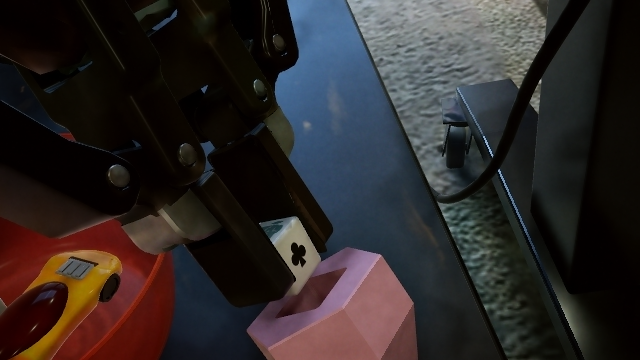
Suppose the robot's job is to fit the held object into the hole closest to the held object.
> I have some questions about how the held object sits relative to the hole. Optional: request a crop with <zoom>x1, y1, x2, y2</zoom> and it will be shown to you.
<zoom>200, 170, 390, 360</zoom>
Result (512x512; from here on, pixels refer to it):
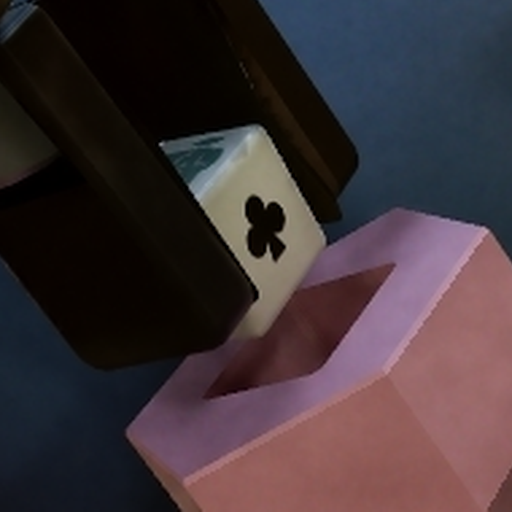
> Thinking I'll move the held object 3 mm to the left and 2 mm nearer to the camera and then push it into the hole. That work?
No. That move goes the wrong way. Tilt the held object's tail end 5° to the left and 8° further from the camera, pivoting on its leading end. Shift the held object 3 mm to the right and 2 mm nearer to the camera. Then guide it straight in.
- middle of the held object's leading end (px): (241, 297)
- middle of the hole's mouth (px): (299, 331)
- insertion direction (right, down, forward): [0.55, 0.81, 0.20]
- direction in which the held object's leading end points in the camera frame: [0.44, 0.84, 0.33]
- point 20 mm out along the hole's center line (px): (190, 177)
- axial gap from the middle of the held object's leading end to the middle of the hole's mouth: 6 mm
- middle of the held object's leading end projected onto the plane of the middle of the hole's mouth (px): (274, 343)
